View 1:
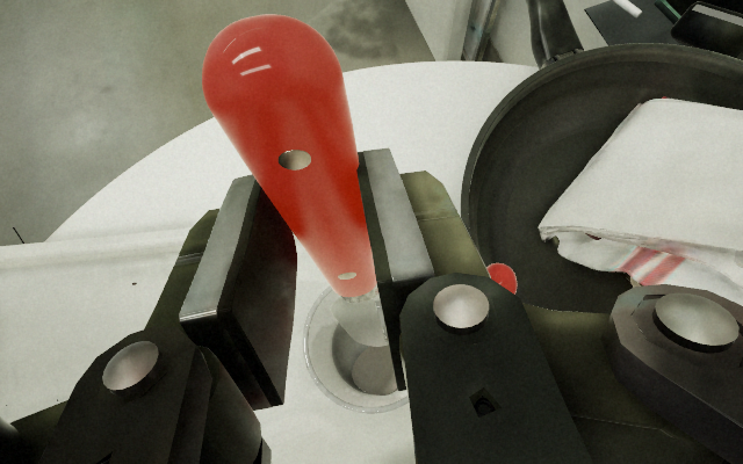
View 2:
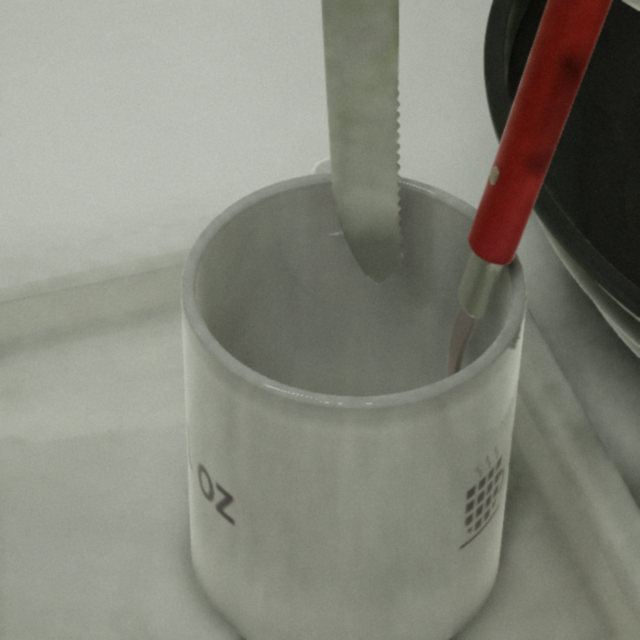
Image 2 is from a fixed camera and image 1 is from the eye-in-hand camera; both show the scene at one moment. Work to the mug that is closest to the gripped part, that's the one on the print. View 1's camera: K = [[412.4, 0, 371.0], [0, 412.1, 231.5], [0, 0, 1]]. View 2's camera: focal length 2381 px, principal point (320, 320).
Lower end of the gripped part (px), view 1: (379, 345)
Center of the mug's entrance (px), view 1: (370, 338)
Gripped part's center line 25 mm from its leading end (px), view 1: (376, 337)
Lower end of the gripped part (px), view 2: (380, 282)
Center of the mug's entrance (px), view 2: (354, 281)
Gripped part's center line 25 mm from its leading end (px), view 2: (377, 195)
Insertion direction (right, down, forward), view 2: [-0.01, 0.72, 0.69]
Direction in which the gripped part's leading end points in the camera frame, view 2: [0.04, 0.78, 0.62]
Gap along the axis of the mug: 2.5 mm
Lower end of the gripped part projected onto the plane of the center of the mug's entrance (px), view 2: (379, 290)
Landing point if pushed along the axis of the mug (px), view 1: (379, 345)
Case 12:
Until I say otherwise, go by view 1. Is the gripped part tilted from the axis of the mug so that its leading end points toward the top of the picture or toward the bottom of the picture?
Down
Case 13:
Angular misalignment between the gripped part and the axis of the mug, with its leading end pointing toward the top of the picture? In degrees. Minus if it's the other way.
-6
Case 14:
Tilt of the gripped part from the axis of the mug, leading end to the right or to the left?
Right
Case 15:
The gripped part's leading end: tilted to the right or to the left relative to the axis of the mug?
Right
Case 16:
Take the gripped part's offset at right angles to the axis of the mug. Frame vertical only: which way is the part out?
Toward the bottom
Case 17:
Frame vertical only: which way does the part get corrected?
Toward the top
